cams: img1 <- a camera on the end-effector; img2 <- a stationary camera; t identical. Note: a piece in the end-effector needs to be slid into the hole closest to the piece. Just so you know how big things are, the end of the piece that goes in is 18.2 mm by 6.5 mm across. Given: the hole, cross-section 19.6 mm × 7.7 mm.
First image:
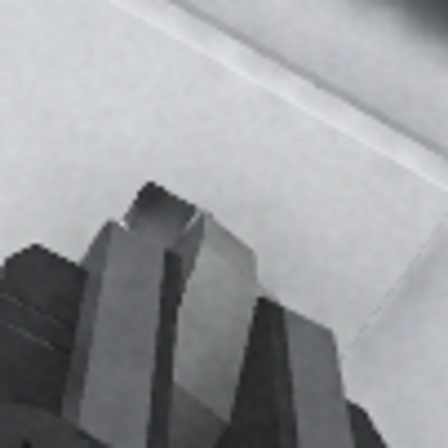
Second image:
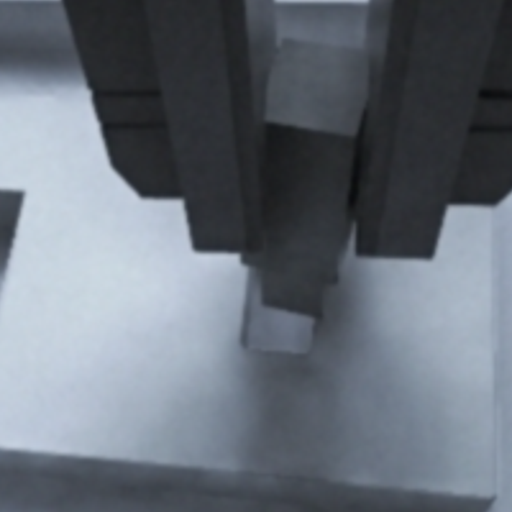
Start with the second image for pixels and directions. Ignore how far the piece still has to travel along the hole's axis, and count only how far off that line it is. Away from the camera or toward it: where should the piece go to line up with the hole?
Toward it
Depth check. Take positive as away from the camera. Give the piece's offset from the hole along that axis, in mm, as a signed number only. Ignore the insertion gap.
+1.6
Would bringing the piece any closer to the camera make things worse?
No
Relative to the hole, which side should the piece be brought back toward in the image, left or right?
Left
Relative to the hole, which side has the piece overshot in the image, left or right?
Right
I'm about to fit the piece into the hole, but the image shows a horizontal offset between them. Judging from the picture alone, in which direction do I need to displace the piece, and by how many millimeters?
Left, 3.3 mm.
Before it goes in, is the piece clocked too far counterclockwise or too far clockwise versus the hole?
clockwise
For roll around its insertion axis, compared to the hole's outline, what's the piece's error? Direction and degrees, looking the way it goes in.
Clockwise 10.4°
